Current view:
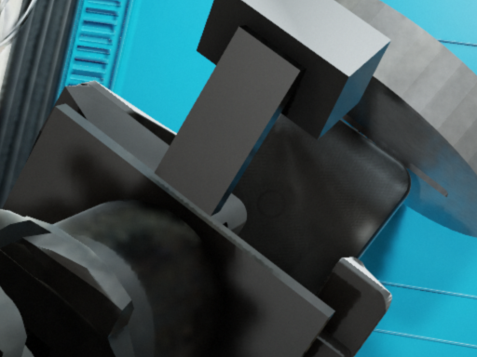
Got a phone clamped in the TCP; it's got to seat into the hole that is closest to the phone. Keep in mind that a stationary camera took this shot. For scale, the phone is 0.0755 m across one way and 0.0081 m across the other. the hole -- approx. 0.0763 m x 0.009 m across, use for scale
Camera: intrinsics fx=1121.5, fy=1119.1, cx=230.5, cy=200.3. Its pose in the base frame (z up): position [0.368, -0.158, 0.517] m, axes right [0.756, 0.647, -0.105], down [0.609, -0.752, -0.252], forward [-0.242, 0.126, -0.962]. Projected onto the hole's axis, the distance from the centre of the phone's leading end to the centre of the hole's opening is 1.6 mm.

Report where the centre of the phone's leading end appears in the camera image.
(340, 120)

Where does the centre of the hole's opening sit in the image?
(366, 133)

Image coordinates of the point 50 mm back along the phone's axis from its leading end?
(260, 222)

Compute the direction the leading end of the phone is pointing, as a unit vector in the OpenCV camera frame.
[0.62, -0.78, 0.11]

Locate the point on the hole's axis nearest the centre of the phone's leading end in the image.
(364, 136)

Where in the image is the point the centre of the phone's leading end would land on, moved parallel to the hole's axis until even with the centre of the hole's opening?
(343, 117)

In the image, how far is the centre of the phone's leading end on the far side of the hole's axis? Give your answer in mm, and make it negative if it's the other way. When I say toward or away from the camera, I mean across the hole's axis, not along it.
4.2

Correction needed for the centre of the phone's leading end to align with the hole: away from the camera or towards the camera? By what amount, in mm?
towards, 4.2 mm

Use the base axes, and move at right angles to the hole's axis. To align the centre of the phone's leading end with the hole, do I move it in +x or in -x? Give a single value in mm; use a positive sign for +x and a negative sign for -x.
11.4

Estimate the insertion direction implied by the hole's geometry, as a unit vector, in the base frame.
[0.00, 1.00, 0.00]

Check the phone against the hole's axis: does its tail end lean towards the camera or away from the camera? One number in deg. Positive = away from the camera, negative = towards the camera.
1
